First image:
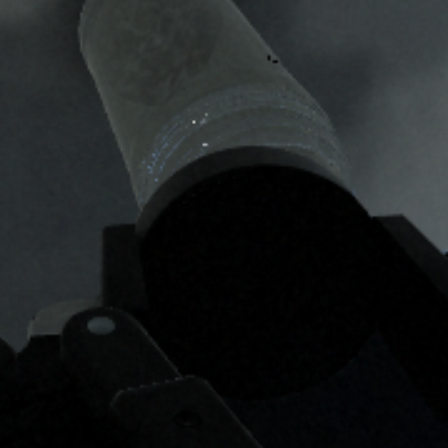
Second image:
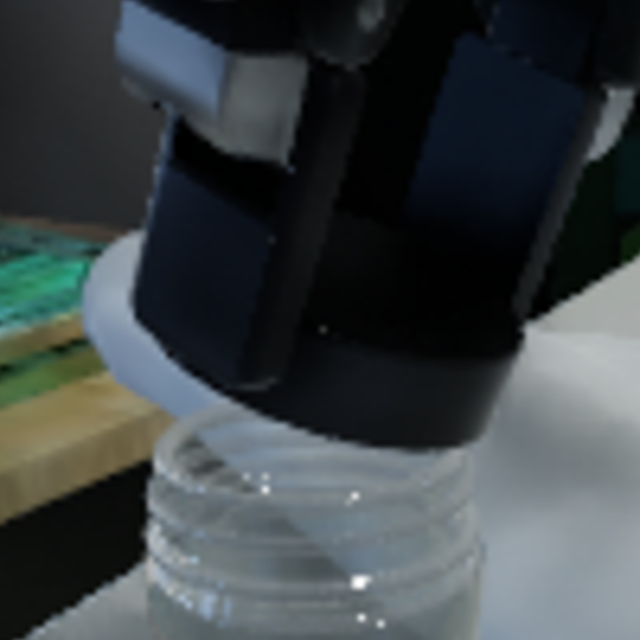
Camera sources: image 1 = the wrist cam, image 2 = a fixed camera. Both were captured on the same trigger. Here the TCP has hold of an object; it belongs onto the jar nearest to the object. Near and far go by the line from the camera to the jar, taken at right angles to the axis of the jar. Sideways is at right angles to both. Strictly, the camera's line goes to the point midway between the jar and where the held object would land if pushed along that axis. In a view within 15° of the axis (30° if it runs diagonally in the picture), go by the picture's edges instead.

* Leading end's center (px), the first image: [247, 261]
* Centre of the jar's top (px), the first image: [263, 219]
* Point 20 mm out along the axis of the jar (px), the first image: [299, 283]
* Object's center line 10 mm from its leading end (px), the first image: [257, 283]
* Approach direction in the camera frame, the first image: [-0.17, -0.52, 0.84]
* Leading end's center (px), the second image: [321, 359]
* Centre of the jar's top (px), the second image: [309, 439]
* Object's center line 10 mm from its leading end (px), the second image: [343, 291]
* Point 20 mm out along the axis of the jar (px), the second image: [304, 291]
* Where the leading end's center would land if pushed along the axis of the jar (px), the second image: [323, 421]
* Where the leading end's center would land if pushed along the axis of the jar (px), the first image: [233, 234]

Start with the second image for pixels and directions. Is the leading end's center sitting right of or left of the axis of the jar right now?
Right

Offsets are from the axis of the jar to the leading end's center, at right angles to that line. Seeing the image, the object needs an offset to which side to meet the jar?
The left

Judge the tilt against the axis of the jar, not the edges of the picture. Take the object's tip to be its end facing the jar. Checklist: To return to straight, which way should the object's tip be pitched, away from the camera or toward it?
The tip should be pitched 5° toward the camera.

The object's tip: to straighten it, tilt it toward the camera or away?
Toward, by 5°.

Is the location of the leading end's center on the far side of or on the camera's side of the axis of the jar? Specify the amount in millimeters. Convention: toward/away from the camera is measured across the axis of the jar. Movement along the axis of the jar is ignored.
6.8 mm to the far side

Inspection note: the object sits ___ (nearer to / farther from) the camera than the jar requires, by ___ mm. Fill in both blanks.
Farther from, 6.8 mm

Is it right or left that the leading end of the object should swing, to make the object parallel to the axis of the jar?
Right

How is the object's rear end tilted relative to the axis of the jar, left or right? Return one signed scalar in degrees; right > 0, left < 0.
19

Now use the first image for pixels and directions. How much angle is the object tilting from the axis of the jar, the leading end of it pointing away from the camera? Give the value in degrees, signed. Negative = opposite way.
19

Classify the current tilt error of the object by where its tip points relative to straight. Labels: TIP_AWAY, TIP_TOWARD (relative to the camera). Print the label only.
TIP_AWAY
